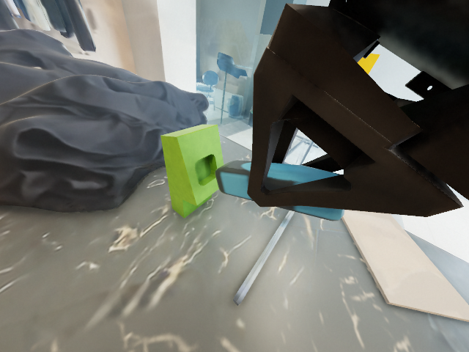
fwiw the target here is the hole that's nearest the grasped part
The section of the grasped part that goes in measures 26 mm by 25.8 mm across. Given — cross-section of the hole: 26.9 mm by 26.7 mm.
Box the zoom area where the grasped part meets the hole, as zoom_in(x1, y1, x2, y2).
zoom_in(160, 90, 300, 230)
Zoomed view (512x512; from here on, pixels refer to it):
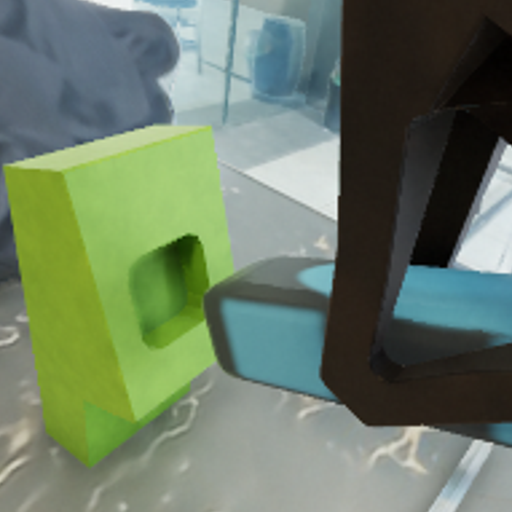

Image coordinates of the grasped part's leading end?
(235, 313)

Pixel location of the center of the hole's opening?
(174, 291)

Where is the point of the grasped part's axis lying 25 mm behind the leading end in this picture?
(316, 326)

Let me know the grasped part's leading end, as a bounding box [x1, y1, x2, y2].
[193, 257, 269, 371]

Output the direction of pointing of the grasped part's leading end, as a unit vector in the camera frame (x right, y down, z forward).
[-0.78, -0.12, 0.61]

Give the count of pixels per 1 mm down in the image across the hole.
3.7

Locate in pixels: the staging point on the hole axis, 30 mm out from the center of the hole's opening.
(263, 314)

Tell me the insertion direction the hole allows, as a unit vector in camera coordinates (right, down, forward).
[-0.81, -0.20, 0.56]

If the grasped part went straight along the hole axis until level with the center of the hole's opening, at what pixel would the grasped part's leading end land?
(185, 300)

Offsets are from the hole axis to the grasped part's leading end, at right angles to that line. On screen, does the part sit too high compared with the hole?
No

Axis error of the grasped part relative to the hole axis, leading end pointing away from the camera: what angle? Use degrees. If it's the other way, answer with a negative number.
4

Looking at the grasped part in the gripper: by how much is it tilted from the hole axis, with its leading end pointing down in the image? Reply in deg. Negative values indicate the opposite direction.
4

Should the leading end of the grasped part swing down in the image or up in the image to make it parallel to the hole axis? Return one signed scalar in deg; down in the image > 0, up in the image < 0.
-4

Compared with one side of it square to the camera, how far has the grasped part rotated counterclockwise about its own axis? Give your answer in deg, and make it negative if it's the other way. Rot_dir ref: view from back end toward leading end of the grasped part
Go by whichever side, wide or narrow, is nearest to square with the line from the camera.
32

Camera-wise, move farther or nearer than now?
Nearer

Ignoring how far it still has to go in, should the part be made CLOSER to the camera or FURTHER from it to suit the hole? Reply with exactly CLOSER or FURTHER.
CLOSER
